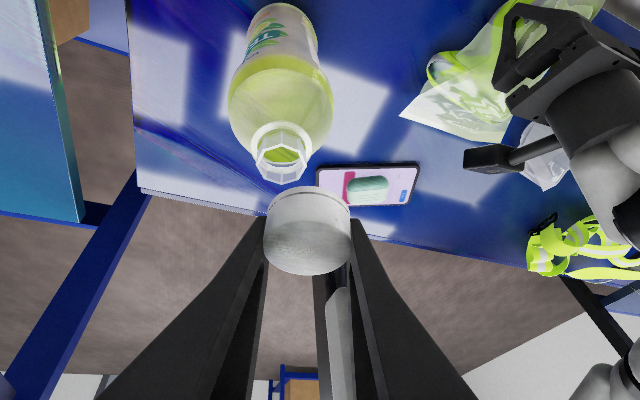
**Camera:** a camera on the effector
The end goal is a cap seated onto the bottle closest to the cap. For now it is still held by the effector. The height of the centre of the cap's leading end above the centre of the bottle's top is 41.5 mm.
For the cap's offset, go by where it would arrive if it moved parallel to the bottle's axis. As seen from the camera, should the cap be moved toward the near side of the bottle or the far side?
far

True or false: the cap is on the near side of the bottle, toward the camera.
True

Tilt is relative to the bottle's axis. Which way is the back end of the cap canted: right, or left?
It's canted left.

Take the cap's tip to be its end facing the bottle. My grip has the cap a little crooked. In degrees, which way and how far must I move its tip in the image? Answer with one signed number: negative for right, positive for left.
5°

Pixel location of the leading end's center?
(308, 217)

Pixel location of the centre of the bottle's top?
(281, 165)

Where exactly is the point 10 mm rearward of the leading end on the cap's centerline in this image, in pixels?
(307, 237)

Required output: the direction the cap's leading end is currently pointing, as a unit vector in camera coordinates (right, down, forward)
[0.00, -0.68, 0.73]

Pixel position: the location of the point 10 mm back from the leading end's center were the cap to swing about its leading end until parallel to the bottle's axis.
(310, 237)

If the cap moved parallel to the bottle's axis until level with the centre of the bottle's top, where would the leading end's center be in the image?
(304, 154)
